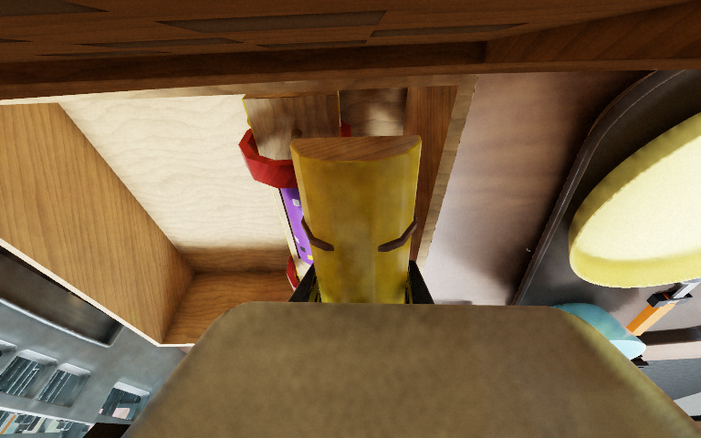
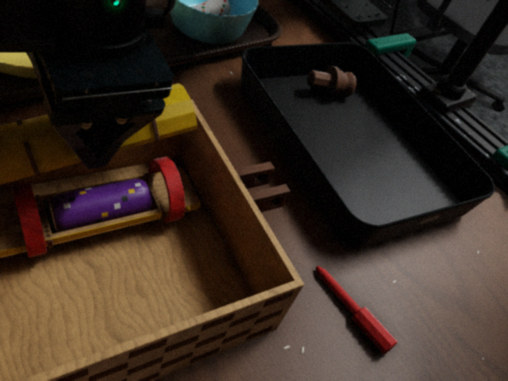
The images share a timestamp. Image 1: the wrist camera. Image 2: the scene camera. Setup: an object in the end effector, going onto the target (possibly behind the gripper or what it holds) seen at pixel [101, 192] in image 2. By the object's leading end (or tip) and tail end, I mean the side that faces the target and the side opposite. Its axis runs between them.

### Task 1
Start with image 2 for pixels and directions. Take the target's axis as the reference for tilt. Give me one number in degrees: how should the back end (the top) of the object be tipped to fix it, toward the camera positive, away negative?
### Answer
-7°

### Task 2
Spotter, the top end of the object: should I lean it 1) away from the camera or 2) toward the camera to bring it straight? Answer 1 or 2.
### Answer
1

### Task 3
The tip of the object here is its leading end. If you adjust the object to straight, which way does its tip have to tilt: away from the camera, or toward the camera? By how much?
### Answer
Toward the camera, 7 degrees

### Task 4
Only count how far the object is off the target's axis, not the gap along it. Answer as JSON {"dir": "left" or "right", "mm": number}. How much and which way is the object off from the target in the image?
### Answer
{"dir": "left", "mm": 6.2}

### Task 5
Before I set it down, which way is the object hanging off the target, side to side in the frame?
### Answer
Left

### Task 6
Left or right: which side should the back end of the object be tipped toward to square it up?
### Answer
Right

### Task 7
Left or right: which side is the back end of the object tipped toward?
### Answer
Left

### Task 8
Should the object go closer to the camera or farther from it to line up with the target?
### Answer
Closer
